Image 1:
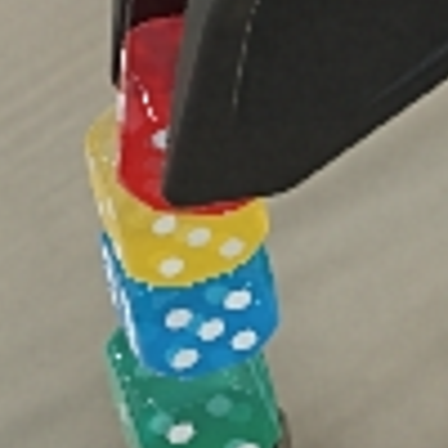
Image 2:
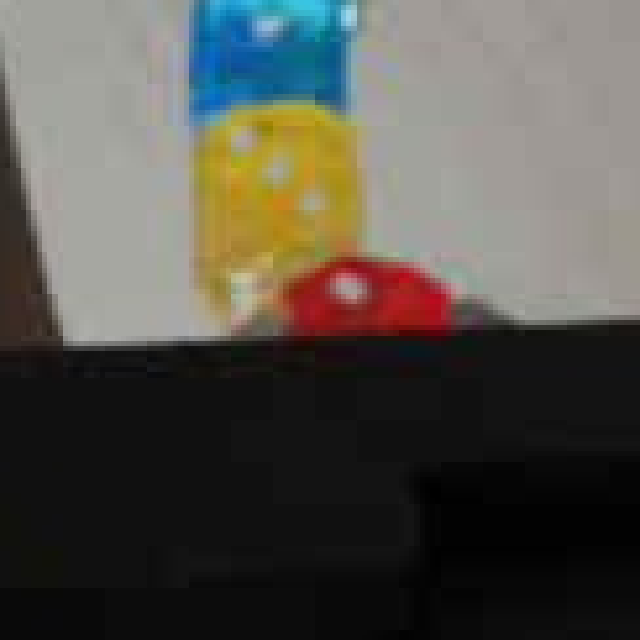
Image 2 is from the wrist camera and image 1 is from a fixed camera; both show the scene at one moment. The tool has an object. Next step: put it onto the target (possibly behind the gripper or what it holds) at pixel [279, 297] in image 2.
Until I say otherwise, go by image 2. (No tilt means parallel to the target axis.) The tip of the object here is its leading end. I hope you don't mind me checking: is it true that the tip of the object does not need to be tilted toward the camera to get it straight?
No

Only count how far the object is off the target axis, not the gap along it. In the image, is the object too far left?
No
